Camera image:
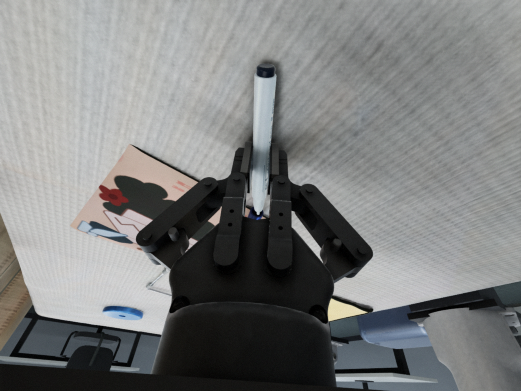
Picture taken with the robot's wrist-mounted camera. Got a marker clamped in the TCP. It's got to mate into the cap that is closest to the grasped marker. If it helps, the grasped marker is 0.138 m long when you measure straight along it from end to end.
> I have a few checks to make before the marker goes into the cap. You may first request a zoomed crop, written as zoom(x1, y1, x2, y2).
zoom(230, 170, 330, 270)
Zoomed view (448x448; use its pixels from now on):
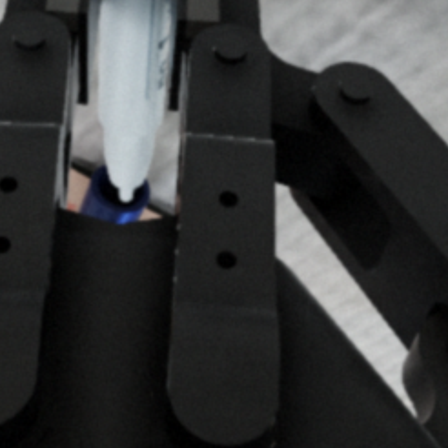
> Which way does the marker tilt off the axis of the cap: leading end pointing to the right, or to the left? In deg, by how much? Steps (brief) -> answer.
Leading end at (126, 196)
50 mm back along its center line: (134, 29)
If it were straight, that would be at (194, 49)
The difference has a component of 62.7 px to the left
At about 5.15 px/mm, that's 62.7 / 5.15 = 12.2 mm
Its back end leans asin(12.2 / 50) = 14° that way, so its leading end points to the right
Answer: right, 14 degrees
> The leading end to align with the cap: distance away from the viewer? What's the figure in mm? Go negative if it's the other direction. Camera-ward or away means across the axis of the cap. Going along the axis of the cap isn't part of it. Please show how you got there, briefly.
Leading end at (126, 196), cap at (121, 186)
Gap along the axis ≈ 7.4 mm
Pushed straight in, it lands at (117, 214)
Its miss has a component of 26.9 px toward the viewer
Scale that way ≈ 3.33 px/mm
Offset = 26.9 / 3.33 = 8.1 mm
Answer: 8.1
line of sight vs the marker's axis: 41 degrees
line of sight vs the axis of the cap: 39 degrees
